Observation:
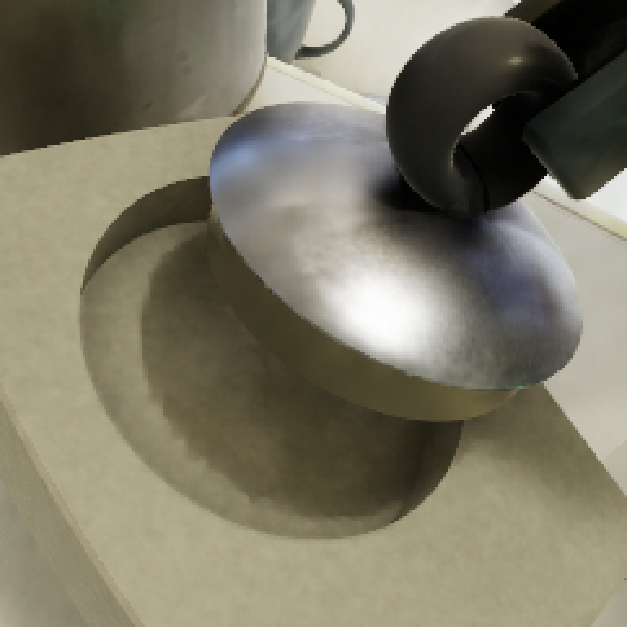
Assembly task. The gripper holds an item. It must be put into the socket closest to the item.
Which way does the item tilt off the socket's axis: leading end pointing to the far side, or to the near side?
Near side
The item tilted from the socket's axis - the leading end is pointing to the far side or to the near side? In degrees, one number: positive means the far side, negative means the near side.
-4.8
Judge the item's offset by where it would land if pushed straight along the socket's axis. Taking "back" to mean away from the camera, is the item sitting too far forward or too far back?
too far back
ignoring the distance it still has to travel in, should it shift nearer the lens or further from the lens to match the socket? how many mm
nearer the lens, 14 mm
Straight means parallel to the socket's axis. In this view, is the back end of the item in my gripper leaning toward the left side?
Yes
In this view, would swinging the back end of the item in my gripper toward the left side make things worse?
Yes
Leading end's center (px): [380, 273]
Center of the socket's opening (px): [290, 333]
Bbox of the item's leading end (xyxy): [205, 161, 530, 421]
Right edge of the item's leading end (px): [528, 371]
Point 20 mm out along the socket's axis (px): [339, 269]
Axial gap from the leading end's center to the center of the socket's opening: 14 mm
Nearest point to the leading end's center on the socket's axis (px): [321, 291]
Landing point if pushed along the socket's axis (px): [346, 313]
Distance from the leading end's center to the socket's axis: 15 mm
